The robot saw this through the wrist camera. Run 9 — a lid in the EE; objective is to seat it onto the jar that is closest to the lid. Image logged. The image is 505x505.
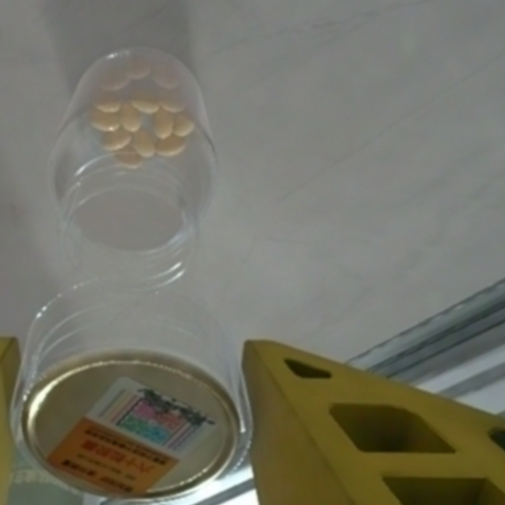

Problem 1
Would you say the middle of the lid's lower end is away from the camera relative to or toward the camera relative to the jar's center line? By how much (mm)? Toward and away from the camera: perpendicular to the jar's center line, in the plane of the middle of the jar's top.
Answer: Away, 3.7 mm
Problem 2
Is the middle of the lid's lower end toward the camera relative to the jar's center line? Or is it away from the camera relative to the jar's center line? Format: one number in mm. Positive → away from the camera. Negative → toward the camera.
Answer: 3.7
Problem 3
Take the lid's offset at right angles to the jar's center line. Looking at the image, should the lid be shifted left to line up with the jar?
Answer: Yes
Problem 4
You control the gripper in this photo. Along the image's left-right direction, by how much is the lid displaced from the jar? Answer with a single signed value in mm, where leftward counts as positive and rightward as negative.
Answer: -2.5 mm
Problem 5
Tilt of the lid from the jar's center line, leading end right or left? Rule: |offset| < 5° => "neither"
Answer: neither
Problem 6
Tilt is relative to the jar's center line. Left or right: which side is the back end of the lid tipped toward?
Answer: Right
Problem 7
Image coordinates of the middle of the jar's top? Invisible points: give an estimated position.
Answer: [126, 243]
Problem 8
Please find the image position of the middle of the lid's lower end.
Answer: [130, 359]
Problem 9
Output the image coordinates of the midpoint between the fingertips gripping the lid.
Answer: [129, 358]
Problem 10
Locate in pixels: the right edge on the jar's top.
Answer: [197, 249]
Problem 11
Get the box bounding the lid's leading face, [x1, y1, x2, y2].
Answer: [26, 275, 237, 429]
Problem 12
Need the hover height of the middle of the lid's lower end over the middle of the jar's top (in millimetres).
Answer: 30.7 mm
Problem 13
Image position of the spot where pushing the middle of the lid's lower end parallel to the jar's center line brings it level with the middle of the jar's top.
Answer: [136, 257]
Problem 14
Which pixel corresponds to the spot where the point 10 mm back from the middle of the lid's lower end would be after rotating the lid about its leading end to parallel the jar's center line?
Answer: [127, 406]
